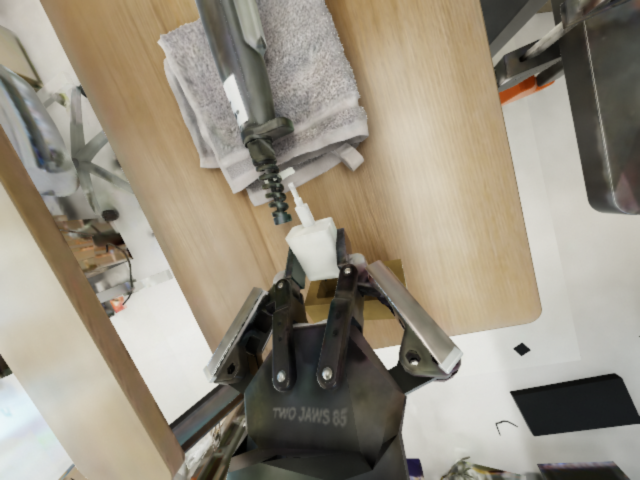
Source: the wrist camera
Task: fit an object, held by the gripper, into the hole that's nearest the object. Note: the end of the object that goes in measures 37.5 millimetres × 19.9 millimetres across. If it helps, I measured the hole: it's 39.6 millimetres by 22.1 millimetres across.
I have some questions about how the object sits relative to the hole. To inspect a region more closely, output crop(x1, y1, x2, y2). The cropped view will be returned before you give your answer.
crop(230, 180, 400, 350)
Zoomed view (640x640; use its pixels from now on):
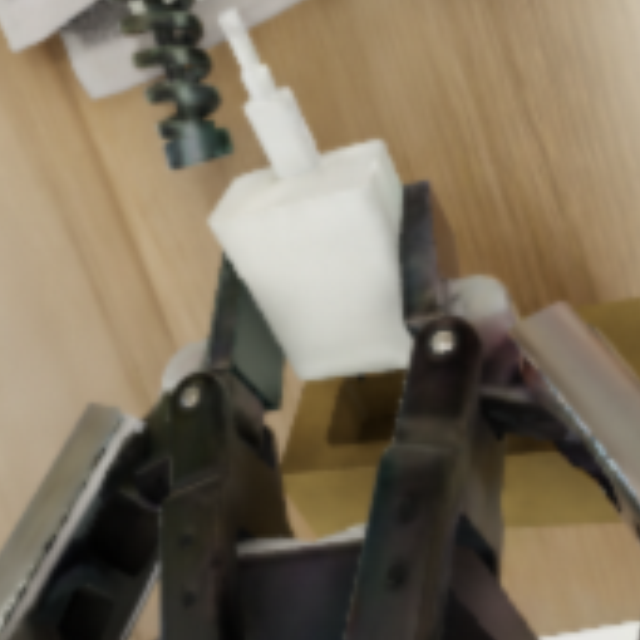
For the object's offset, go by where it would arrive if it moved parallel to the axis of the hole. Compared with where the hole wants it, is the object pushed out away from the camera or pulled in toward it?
Pushed out
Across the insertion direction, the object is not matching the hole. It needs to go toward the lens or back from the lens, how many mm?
Toward the lens, 2.4 mm.
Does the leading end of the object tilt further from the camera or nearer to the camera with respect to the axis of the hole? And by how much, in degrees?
Nearer, 2 deg
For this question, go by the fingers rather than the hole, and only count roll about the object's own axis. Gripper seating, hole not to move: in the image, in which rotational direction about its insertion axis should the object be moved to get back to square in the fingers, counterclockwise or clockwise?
Counterclockwise
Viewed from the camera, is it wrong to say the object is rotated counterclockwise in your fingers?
Yes
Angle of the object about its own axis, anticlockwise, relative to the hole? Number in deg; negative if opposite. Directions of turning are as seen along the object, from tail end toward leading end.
-1
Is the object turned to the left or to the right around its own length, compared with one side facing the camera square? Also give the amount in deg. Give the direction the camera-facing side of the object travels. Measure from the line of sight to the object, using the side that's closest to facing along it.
Left, 29 deg
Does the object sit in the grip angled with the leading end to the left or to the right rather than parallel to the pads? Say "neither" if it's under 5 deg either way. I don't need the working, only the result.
neither
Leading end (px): (387, 370)
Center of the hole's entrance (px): (404, 403)
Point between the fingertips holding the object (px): (339, 228)
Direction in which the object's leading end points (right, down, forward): [0.38, 0.80, 0.47]
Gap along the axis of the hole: 9.8 mm
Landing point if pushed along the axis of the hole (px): (401, 397)
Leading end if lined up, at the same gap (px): (390, 376)
